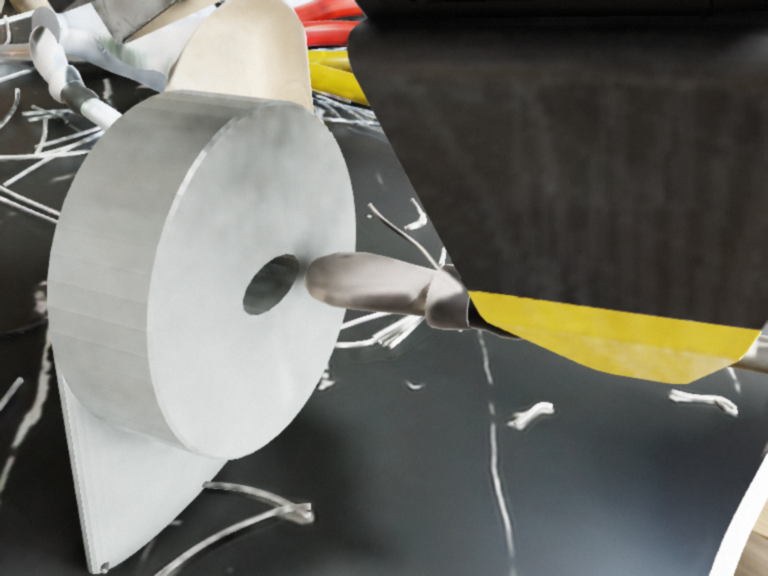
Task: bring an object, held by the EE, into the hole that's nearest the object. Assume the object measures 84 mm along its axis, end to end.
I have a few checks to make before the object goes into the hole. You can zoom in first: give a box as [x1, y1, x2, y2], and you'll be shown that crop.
[190, 70, 550, 430]
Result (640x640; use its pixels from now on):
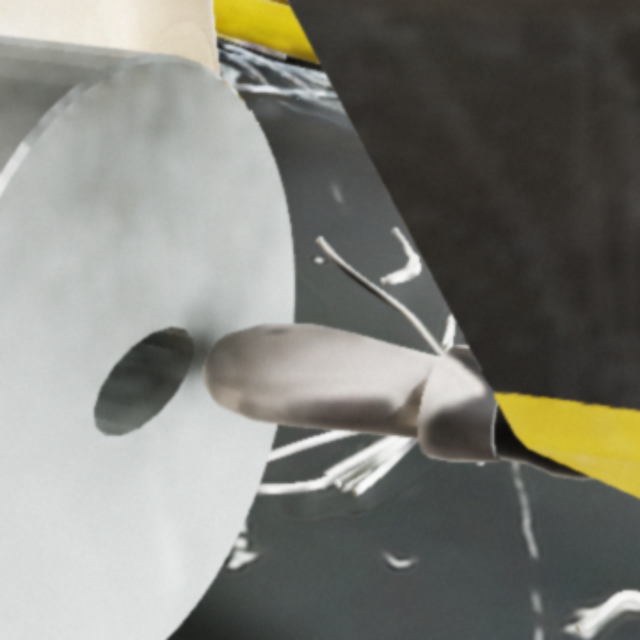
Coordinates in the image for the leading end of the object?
(212, 358)
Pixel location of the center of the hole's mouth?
(146, 380)
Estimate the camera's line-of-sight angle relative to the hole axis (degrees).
59 deg
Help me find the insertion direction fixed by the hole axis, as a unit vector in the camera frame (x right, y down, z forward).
[-0.89, -0.19, 0.41]
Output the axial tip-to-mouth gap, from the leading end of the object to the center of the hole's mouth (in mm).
2.5 mm
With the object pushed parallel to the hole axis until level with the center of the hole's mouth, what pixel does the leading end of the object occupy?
(193, 354)
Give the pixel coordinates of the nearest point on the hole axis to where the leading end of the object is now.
(166, 385)
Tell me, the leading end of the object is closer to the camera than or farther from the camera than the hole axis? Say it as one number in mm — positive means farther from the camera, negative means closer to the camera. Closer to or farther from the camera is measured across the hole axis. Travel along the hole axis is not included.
8.6
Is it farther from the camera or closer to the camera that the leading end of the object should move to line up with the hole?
Closer
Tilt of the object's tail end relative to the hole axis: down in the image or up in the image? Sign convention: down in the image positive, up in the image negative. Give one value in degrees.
-1
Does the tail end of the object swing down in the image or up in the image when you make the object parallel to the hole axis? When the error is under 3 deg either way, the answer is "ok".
ok
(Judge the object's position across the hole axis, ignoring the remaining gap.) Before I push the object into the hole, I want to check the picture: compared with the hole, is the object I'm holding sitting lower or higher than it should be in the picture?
higher
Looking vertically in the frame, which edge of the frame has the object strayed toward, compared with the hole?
The top edge
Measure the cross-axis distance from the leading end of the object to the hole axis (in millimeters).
9.4 mm
